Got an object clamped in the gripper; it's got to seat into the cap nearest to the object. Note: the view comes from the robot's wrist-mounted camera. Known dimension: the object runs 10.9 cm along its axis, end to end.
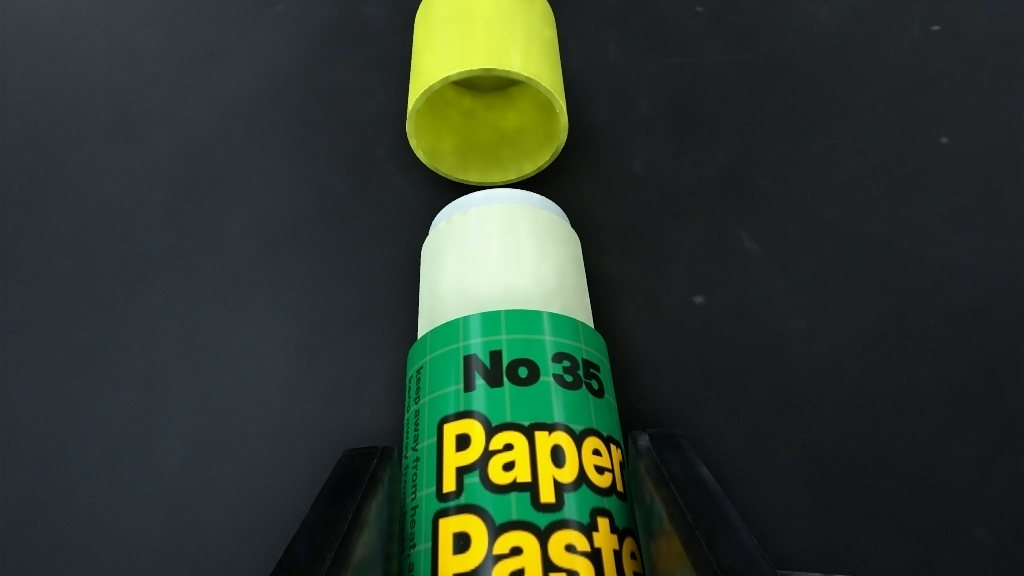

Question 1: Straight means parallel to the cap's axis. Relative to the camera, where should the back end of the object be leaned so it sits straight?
Away from the camera

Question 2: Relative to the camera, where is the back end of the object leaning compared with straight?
Toward the camera

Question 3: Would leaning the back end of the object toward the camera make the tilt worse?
Yes

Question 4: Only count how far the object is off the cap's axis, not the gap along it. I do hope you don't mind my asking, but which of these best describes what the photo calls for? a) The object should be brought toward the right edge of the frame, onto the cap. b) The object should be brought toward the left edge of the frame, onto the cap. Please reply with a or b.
b

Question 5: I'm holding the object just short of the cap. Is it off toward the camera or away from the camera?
It's off away from the camera.

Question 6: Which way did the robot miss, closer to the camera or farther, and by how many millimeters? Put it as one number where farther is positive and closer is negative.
+2.6 mm
